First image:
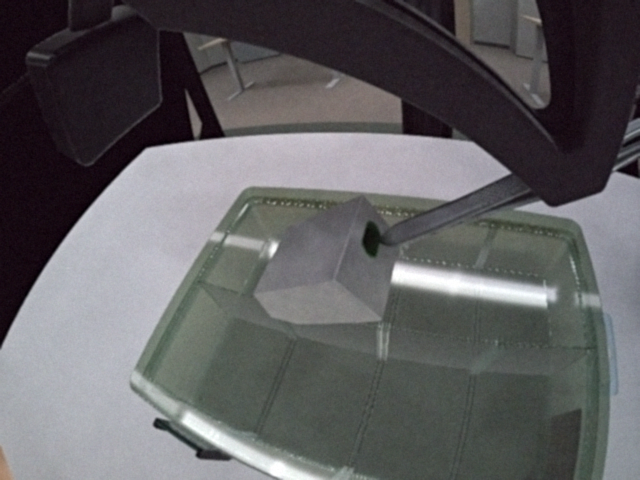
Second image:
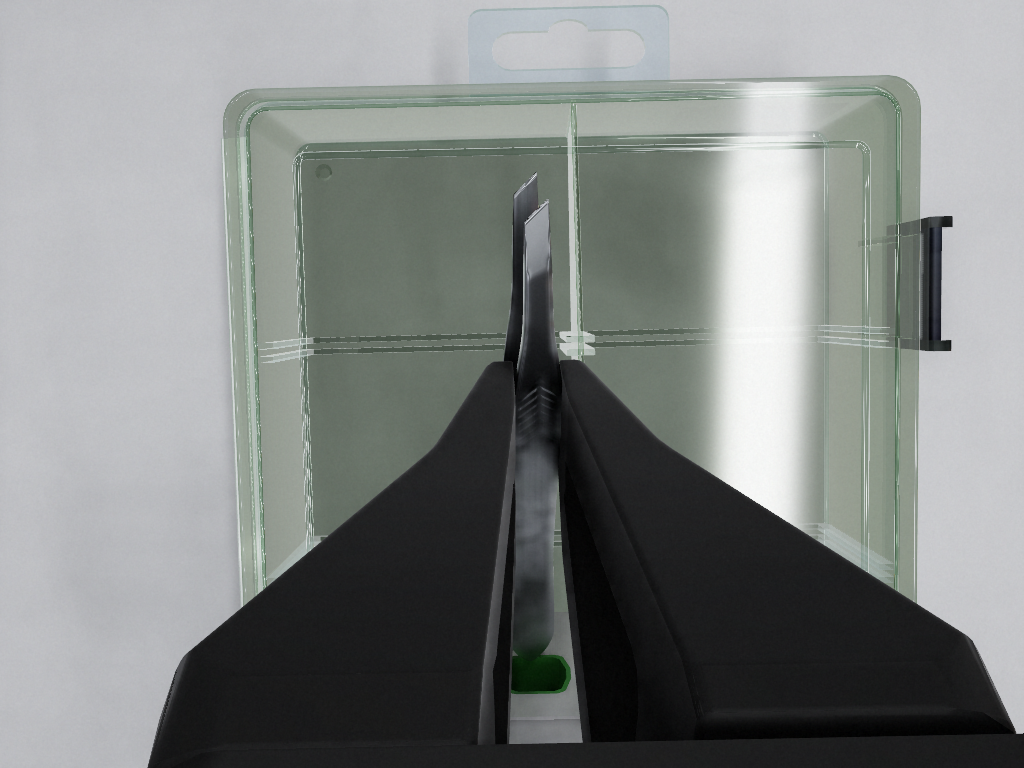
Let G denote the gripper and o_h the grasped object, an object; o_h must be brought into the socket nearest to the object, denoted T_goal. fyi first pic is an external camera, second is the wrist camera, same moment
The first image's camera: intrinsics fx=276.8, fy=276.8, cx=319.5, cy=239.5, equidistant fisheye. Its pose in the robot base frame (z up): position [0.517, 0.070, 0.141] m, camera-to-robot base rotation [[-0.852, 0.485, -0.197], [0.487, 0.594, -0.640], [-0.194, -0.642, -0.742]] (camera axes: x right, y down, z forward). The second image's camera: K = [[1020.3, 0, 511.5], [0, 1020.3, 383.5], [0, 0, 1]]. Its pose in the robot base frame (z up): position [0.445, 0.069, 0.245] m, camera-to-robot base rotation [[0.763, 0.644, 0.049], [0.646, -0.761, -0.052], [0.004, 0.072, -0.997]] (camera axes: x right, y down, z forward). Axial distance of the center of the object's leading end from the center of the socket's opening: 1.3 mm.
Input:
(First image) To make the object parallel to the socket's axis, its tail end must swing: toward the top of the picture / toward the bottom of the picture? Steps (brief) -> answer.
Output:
Leading end at (380, 241)
30 mm back along its center line: (473, 206)
If it were straight, that would be at (477, 213)
The difference has a component of 7.7 px toward the top of the picture
At about 4.14 px/mm, that's 7.7 / 4.14 = 1.9 mm
Its tail end leans asin(1.9 / 30) = 4° that way, so its leading end points toward the bottom of the picture
Answer: Down

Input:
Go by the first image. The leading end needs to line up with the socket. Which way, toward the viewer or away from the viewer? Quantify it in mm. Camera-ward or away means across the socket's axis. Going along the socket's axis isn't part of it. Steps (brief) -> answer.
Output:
The first image: leading end at (380, 241), socket at (371, 238)
The second image: leading end at (530, 656), socket at (534, 674)
Let g be the gap along the axis, d the offset away from the first image's camera, and s the offset downward in the first image
s ≈ 1.5 mm
In the first image it looks 2.3 mm out along the axis: 0.83 g + 0.55 d - 0.01 s = 2.3
In the second image it looks -0.7 mm across the axis (right is positive): -0.76 d + 0.65 s = -0.7
Solving: g = 1.3 mm, d = 2.2 mm
Answer: Toward, 2.2 mm

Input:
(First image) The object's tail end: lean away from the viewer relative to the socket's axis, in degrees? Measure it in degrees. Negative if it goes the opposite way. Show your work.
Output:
If it were straight, the object would be seen about 58° from end-on
It's seen about 55° from end-on
Its tail end leans 58 - 55 = 3° toward the viewer, so its leading end points away from the viewer
Answer: -3

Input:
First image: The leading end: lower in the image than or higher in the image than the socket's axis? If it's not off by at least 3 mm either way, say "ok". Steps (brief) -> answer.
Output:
Leading end at (380, 241), socket at (371, 238)
Gap along the axis ≈ 1.3 mm
Pushed straight in, it lands at (377, 242)
Its miss has a component of 4.9 px toward the bottom of the picture
Scale that way ≈ 3.38 px/mm
Offset = 4.9 / 3.38 = 1.4 mm
Answer: ok

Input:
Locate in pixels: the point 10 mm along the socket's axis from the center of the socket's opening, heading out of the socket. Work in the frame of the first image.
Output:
(400, 230)

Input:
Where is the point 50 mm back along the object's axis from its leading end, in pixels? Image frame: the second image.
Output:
(530, 441)

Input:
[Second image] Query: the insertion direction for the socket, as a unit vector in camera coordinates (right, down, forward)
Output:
[0.01, 0.81, 0.59]

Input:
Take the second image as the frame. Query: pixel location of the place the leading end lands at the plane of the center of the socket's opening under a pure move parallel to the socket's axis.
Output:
(530, 661)

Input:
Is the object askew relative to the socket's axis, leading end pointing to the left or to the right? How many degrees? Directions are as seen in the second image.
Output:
0°
